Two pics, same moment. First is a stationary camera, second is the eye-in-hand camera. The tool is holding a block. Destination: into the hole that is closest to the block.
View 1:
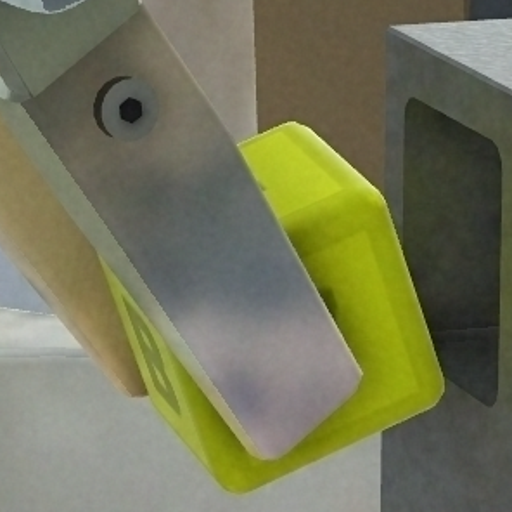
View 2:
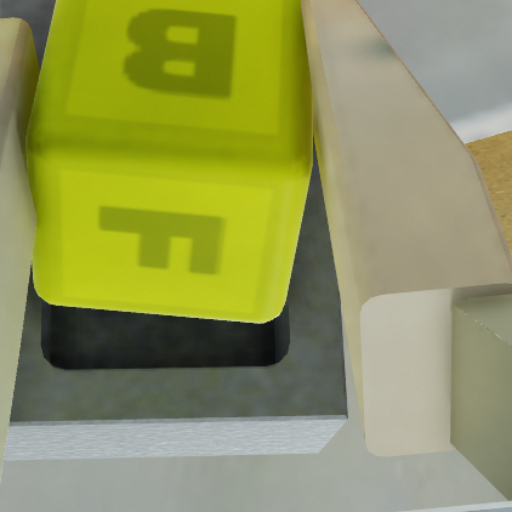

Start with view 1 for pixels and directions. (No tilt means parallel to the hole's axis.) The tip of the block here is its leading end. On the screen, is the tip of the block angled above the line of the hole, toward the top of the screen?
Yes

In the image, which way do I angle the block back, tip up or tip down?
Tip down

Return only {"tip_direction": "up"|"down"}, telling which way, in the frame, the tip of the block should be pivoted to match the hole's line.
{"tip_direction": "down"}

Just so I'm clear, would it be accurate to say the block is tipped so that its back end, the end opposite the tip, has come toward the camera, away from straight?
No

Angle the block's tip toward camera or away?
away

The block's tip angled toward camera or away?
toward
